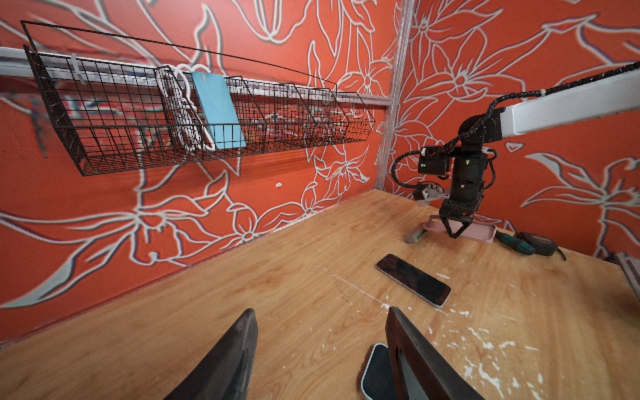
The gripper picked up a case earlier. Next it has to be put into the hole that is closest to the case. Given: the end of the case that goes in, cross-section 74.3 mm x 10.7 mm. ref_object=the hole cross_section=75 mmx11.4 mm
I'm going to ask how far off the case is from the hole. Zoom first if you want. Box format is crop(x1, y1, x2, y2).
crop(390, 190, 510, 310)
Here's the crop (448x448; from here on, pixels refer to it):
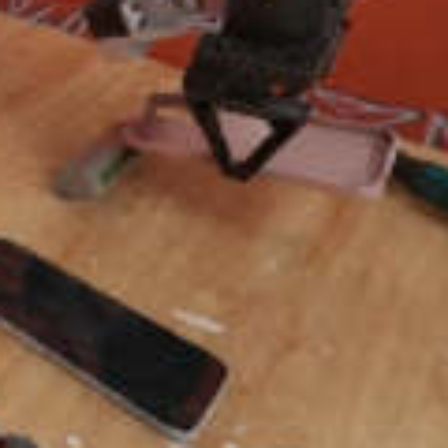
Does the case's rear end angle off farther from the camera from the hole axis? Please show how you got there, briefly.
If it were straight, the case would be seen about 67° from end-on
It's seen about 72° from end-on
Its rear end leans 72 - 67 = 5° farther from the camera, so its leading end points closer to the camera
Final answer: Yes
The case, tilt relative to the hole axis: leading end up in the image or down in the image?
Up
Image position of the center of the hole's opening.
(119, 162)
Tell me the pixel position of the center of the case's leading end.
(136, 116)
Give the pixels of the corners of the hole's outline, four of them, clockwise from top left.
(97, 173), (135, 138), (139, 152), (102, 187)
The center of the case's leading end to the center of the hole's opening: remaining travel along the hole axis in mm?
Hard to tell at this size: about 0 to 40 mm. A closer look would help.
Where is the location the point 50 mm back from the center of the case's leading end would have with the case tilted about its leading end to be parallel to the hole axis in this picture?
(206, 111)
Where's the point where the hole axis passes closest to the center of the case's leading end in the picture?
(137, 161)
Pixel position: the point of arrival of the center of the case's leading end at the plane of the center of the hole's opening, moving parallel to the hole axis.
(119, 118)
